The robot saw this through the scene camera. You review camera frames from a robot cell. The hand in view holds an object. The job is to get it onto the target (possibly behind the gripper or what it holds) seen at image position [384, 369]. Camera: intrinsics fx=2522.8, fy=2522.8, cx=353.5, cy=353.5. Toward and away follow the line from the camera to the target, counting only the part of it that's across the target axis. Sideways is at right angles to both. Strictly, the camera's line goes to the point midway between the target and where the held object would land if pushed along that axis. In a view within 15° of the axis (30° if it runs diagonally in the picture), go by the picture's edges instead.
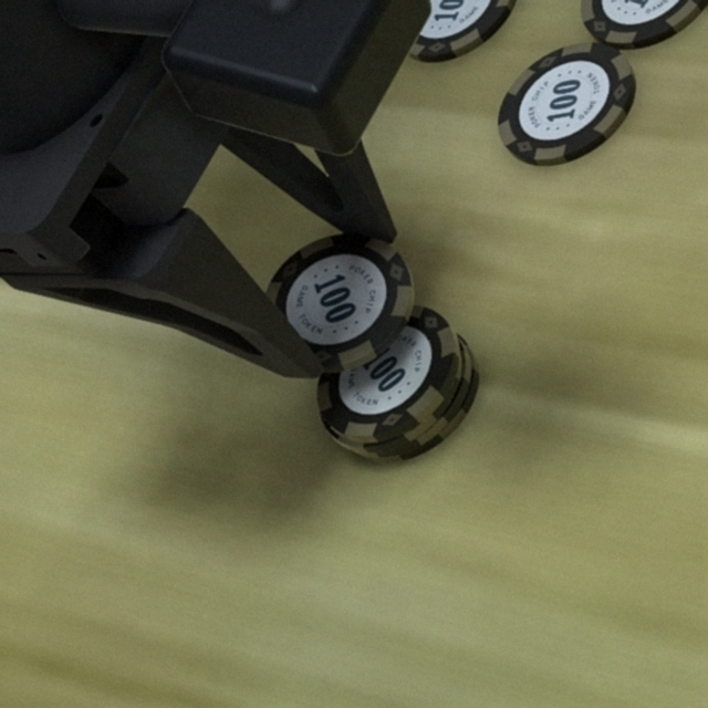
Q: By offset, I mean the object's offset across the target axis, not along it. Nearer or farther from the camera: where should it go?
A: nearer
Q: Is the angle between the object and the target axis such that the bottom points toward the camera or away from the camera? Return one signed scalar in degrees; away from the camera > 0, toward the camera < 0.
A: 12
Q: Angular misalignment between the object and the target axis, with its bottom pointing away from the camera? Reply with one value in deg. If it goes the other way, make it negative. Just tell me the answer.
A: 12
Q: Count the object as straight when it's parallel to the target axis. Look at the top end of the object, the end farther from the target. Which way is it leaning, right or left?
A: Right
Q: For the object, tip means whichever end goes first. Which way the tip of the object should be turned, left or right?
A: It should be turned to the right.
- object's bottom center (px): [339, 305]
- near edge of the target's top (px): [421, 411]
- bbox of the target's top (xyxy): [316, 304, 453, 436]
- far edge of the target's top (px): [349, 329]
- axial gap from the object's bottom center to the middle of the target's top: 11.6 mm
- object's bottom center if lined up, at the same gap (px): [362, 344]
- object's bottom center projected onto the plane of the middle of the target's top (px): [361, 330]
